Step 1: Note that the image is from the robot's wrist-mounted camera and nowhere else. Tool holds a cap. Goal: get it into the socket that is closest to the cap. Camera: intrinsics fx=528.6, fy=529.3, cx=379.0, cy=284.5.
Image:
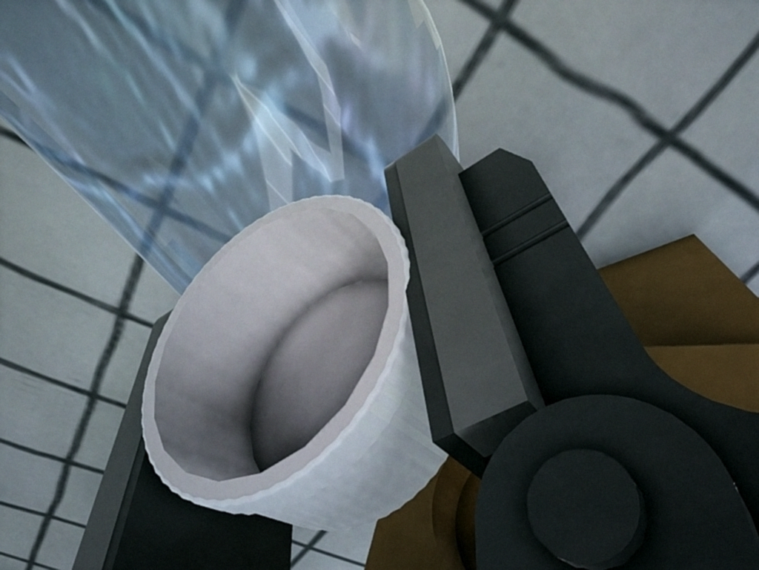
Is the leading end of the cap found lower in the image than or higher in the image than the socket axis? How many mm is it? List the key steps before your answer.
Leading end at (354, 390), socket at (513, 502)
Gap along the axis ≈ 47.1 mm
Pushed straight in, it lands at (506, 514)
Its miss has a component of 10.4 px down in the image
Scale that way ≈ 5.97 px/mm
Offset = 10.4 / 5.97 = 1.7 mm
Answer: 1.7 mm lower
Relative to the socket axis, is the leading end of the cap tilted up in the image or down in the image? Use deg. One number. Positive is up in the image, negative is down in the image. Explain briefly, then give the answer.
Leading end at (354, 390)
10 mm back along its center line: (302, 355)
If it were straight, that would be at (301, 347)
The difference has a component of 8.6 px down in the image
At about 7.84 px/mm, that's 8.6 / 7.84 = 1.1 mm
Its rear end leans asin(1.1 / 10) = 6° that way, so its leading end points up in the image
Answer: 6
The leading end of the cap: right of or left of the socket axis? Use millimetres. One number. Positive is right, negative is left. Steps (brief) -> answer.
Leading end at (354, 390), socket at (513, 502)
Gap along the axis ≈ 47.1 mm
Pushed straight in, it lands at (506, 514)
Its miss has a component of 8.8 px left
Scale that way ≈ 5.56 px/mm
Offset = 8.8 / 5.56 = 1.6 mm
Answer: -1.6
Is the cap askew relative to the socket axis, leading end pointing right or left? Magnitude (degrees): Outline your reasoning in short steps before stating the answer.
Leading end at (354, 390)
10 mm back along its center line: (302, 355)
If it were straight, that would be at (301, 347)
The difference has a component of 1.9 px right
At about 8.09 px/mm, that's 1.9 / 8.09 = 0.2 mm
Its rear end leans asin(0.2 / 10) = 1° that way, so its leading end points left
Answer: 1 degree left
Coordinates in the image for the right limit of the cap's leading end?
(476, 350)
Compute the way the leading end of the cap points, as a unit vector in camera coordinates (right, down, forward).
[0.51, 0.50, 0.70]
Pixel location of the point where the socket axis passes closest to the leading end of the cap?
(365, 373)
